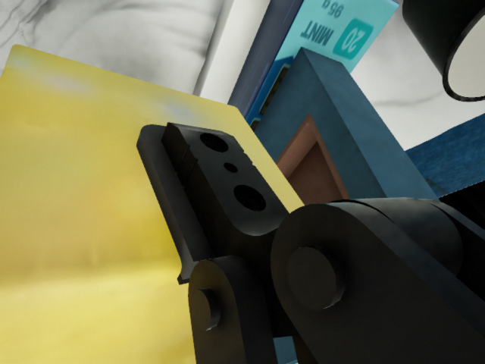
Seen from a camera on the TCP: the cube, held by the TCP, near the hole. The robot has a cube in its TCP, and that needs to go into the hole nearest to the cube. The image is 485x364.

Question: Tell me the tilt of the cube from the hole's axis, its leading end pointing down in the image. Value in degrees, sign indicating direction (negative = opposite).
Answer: -5

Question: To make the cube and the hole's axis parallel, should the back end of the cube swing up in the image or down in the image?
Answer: up

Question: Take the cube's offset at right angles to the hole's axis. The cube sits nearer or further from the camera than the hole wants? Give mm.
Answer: Nearer, 23.8 mm.

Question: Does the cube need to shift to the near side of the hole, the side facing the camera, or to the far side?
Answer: far

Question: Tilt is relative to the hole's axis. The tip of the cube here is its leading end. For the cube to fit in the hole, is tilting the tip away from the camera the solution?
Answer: No

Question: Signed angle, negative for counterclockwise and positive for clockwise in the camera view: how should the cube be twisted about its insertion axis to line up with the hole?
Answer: 9°

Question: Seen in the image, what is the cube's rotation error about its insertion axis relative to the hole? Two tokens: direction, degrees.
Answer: anticlockwise 9

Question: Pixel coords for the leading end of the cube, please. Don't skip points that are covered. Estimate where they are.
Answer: (231, 231)

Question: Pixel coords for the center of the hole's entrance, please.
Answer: (289, 221)

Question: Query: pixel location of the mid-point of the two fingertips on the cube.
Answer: (141, 230)

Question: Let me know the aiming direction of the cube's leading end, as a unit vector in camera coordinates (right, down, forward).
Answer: [0.82, 0.09, 0.57]

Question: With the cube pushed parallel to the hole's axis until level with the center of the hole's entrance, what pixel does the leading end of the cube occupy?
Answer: (317, 239)

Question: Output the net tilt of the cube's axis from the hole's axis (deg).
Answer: 13
